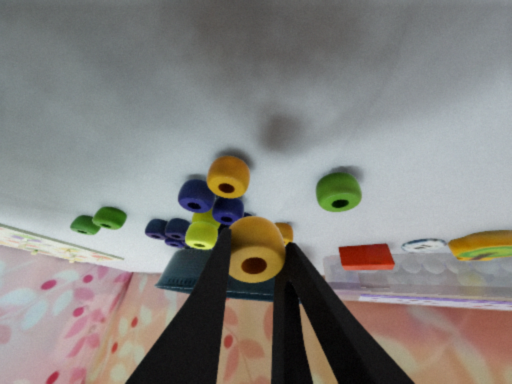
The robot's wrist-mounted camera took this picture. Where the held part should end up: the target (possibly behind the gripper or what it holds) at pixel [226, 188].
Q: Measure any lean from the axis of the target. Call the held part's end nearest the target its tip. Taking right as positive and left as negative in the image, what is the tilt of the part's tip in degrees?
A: -3°
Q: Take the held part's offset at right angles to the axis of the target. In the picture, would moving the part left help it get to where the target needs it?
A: Yes
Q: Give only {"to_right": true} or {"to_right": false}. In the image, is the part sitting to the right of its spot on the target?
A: {"to_right": true}
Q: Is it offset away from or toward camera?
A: Toward
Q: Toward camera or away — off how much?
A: 8 mm toward the camera.
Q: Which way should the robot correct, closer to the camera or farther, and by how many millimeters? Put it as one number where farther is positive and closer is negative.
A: +8 mm
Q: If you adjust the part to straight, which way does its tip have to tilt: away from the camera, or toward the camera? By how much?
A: Toward the camera, 26 degrees
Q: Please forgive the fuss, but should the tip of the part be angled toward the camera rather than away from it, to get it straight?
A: Yes
